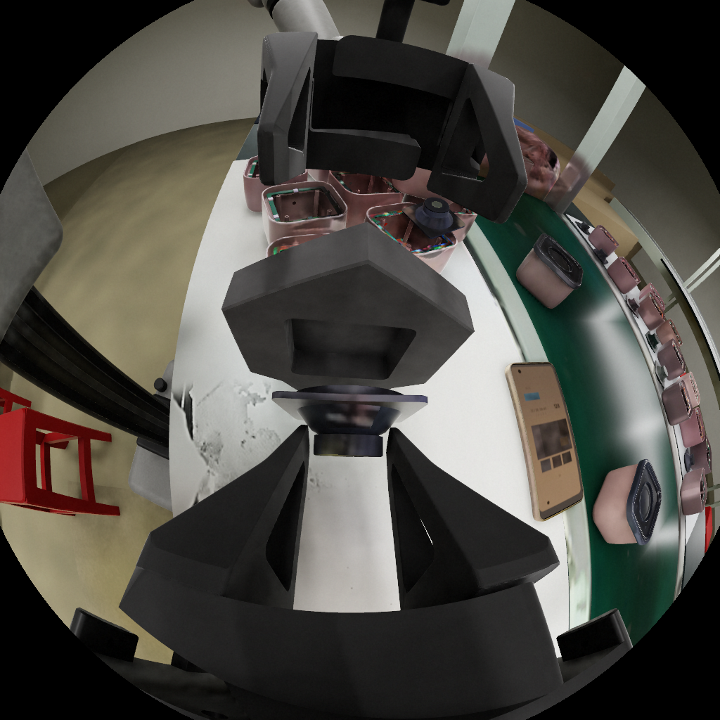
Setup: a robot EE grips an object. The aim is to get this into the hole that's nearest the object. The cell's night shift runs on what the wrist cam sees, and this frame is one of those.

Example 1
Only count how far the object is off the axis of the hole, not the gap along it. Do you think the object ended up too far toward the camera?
Yes

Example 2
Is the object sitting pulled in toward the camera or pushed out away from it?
Pulled in toward the camera, 5.3 mm.

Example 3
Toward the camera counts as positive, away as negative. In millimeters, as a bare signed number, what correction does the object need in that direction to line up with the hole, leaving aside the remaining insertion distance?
-5.3

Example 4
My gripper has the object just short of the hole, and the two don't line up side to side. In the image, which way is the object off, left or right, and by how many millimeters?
Right, 2.4 mm

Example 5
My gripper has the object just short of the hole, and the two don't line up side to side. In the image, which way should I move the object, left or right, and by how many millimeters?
Left, 2.4 mm

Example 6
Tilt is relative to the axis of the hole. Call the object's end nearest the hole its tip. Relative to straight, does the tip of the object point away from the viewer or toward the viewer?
toward

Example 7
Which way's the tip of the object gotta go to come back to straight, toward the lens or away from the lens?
Away

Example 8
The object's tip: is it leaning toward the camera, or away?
toward
